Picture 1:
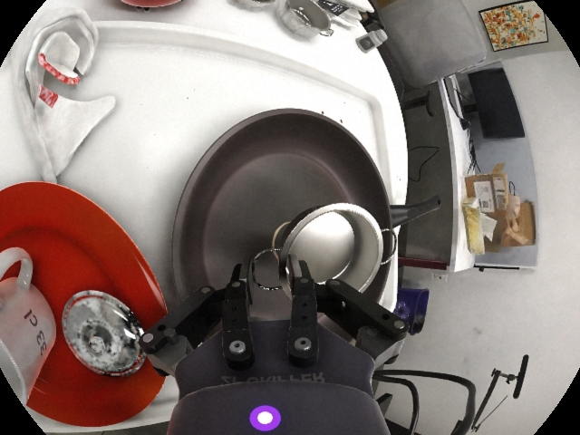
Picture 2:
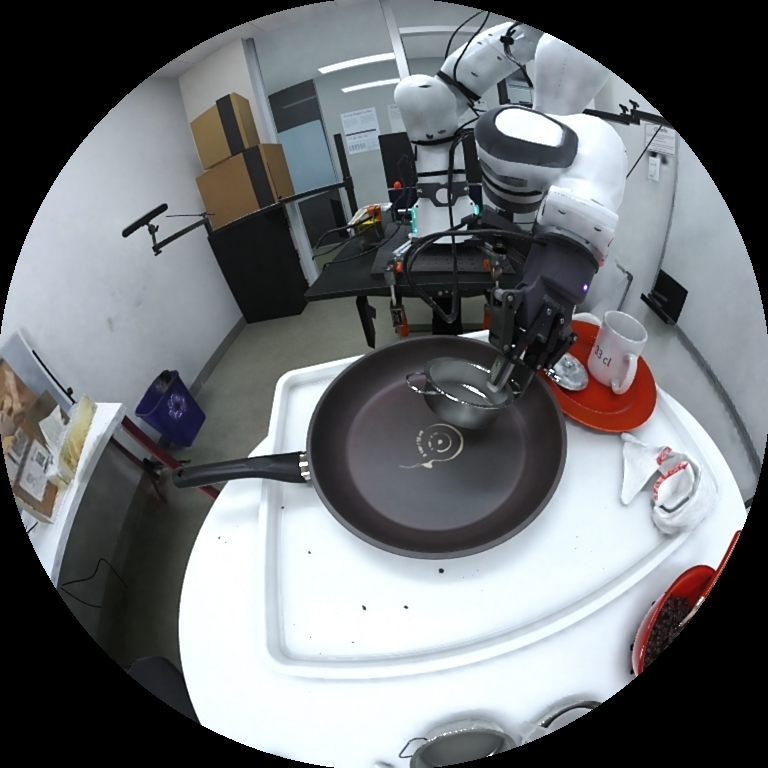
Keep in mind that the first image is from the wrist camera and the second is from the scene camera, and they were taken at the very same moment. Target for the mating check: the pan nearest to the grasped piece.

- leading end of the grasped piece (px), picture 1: (321, 248)
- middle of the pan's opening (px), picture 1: (324, 249)
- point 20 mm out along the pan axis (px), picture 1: (338, 251)
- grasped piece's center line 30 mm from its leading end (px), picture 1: (335, 261)
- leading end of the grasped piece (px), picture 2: (460, 404)
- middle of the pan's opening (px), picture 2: (436, 417)
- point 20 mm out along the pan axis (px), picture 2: (435, 406)
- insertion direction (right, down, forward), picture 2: [0.17, 0.68, 0.71]
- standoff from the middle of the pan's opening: 21.5 mm
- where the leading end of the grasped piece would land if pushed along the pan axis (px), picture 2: (459, 416)
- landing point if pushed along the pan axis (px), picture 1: (306, 246)
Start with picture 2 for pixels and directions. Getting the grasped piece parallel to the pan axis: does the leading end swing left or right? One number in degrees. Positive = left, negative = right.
-15
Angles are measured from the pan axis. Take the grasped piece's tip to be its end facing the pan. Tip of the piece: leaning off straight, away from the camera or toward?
Toward
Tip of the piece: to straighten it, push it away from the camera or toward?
Away
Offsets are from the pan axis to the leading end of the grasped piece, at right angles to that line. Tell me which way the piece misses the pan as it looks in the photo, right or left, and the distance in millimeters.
Right, 26.8 millimeters
